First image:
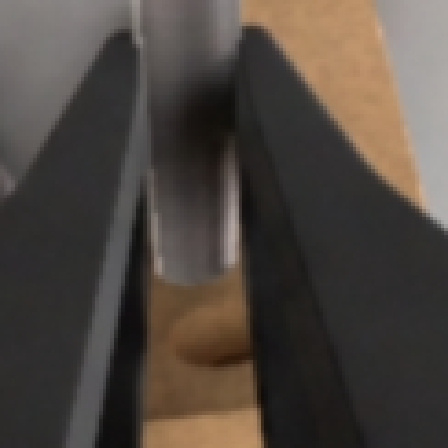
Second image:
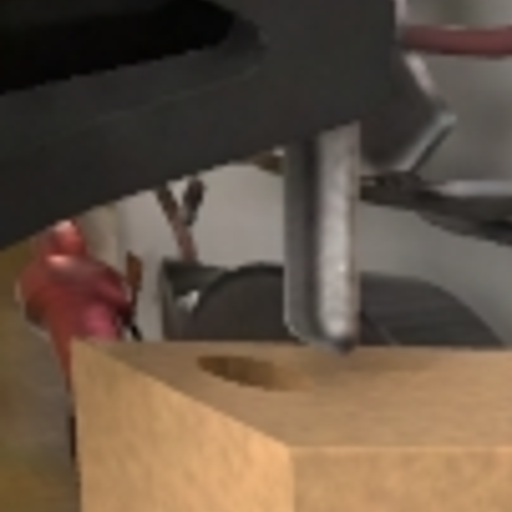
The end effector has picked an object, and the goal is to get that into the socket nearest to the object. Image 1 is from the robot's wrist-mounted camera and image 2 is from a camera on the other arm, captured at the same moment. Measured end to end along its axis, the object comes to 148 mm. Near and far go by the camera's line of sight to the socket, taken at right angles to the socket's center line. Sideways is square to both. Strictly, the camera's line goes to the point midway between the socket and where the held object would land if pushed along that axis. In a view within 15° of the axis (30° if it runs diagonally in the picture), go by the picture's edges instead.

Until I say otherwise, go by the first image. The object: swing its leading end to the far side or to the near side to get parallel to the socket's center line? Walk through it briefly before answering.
Leading end at [193, 272]
30 mm back along its center line: [188, 144]
If it were straight, that would be at [135, 132]
The difference has a component of 26.5 px to the near side
At about 6.39 px/mm, that's 26.5 / 6.39 = 4.1 mm
Its tail end leans asin(4.1 / 30) = 8° that way, so its leading end points to the far side
Final answer: Near side
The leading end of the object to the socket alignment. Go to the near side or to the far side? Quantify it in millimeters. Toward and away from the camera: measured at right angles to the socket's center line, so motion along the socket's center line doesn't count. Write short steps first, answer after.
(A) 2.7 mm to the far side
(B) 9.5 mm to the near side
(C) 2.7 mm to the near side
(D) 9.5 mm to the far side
The first image: leading end at [193, 272], socket at [224, 334]
The second image: leading end at [320, 344], socket at [255, 373]
Let g be the gap along the axis, d the offset away from the first image's camera, and s the offset to the right in the first image
s ≈ -0.6 mm
In the first image it looks 9.5 mm out along the axis: 0.53 g + 0.85 d = 9.5
In the second image it looks 4.3 mm out along the axis: 0.97 g + 0.17 d - 0.18 s = 4.3
Solving: g = 2.7 mm, d = 9.5 mm
Final answer: B
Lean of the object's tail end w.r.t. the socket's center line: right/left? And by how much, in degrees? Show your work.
Leading end at [193, 272]
30 mm back along its center line: [188, 144]
If it were straight, that would be at [135, 132]
The difference has a component of 44.4 px right
At about 8.92 px/mm, that's 44.4 / 8.92 = 5.0 mm
Its tail end leans asin(5.0 / 30) = 10° that way, so its leading end points left
Final answer: Right, 10 degrees
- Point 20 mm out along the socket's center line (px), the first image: [190, 252]
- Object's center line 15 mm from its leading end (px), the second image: [320, 227]
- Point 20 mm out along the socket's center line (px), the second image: [247, 198]
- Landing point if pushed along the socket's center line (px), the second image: [321, 366]
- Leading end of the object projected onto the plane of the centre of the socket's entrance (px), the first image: [197, 282]
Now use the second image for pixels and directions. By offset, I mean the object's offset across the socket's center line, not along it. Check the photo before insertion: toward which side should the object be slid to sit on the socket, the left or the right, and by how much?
The left, 6.3 mm
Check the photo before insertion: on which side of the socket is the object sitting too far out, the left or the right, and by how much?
The right, 6.3 mm
